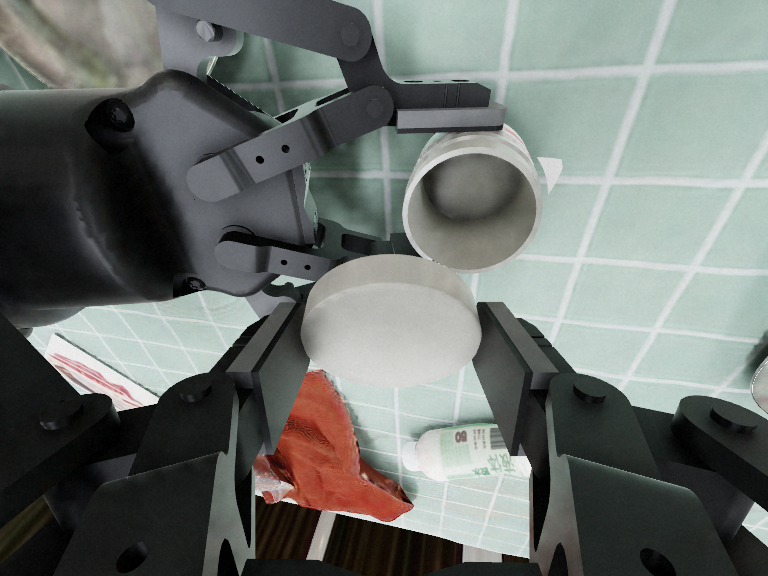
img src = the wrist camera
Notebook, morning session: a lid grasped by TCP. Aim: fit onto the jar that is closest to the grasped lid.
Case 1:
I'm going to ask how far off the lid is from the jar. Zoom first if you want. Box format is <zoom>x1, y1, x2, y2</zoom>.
<zoom>250, 80, 600, 430</zoom>
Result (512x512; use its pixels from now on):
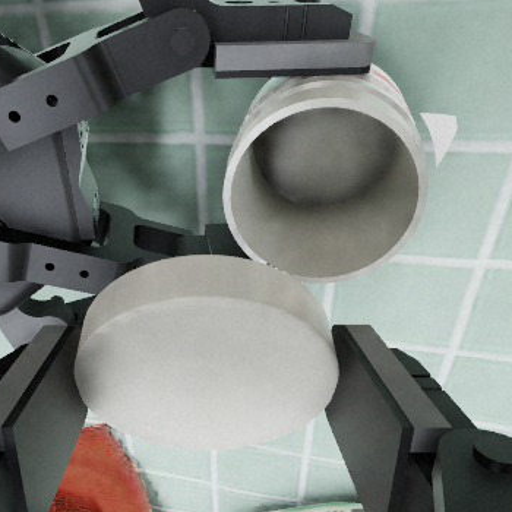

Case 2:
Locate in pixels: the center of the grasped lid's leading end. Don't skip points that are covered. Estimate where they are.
(205, 345)

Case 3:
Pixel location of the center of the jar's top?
(319, 201)

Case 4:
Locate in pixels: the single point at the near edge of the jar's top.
(346, 97)

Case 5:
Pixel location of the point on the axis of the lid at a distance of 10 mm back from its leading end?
(205, 384)

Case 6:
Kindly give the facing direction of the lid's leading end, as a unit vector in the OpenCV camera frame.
[0.01, -0.73, 0.69]

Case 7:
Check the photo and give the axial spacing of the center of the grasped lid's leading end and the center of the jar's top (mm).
31 mm

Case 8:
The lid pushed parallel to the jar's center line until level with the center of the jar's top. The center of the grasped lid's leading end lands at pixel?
(228, 271)

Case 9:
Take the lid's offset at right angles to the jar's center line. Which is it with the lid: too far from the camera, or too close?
Too far from the camera, 24 mm.

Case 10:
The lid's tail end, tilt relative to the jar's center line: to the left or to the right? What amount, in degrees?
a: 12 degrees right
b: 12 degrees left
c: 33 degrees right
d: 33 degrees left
a

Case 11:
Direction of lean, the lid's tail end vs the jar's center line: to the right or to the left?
Right

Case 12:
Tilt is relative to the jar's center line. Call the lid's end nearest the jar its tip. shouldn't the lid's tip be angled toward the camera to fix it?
no

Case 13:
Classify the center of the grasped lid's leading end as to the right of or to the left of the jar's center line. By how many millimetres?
Left, 19 mm

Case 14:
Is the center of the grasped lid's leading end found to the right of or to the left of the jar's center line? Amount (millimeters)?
Left, 19 mm
